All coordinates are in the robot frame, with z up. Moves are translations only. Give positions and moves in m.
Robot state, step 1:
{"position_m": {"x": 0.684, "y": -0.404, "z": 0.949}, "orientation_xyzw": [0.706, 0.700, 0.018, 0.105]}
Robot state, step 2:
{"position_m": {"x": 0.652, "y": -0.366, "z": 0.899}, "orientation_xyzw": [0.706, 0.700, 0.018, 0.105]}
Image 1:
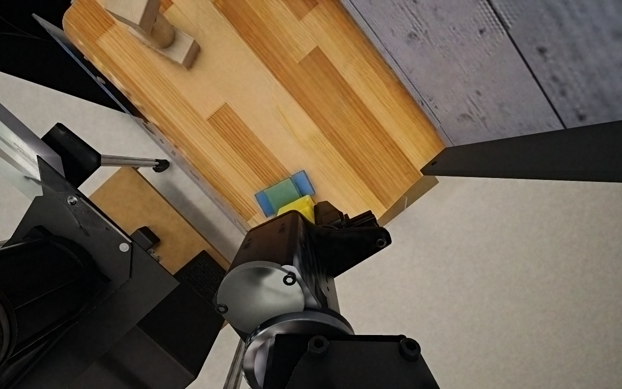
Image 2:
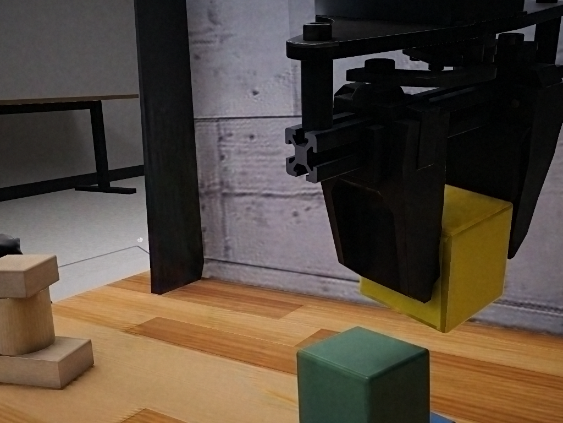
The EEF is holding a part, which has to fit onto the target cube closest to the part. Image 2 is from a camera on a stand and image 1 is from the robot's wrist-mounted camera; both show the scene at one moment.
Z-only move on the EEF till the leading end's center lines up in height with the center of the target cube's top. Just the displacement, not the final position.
{"x": 0.000, "y": 0.000, "z": -0.019}
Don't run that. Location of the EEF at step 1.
{"x": 0.684, "y": -0.404, "z": 0.949}
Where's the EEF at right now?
{"x": 0.652, "y": -0.366, "z": 0.899}
